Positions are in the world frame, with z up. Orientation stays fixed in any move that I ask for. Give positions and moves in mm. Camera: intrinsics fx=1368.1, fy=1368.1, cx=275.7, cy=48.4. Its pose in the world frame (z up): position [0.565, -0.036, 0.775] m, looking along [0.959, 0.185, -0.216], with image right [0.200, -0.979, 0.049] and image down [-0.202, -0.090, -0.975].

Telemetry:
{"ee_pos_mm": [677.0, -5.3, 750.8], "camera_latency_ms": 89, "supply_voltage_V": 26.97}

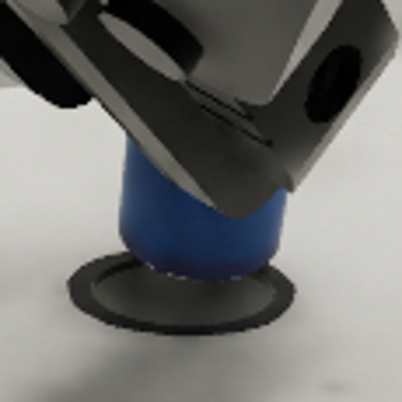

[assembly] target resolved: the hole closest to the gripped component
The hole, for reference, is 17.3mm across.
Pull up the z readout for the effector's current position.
750.8
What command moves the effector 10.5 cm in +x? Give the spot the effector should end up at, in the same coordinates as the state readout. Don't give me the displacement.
[782.0, -5.3, 750.8]
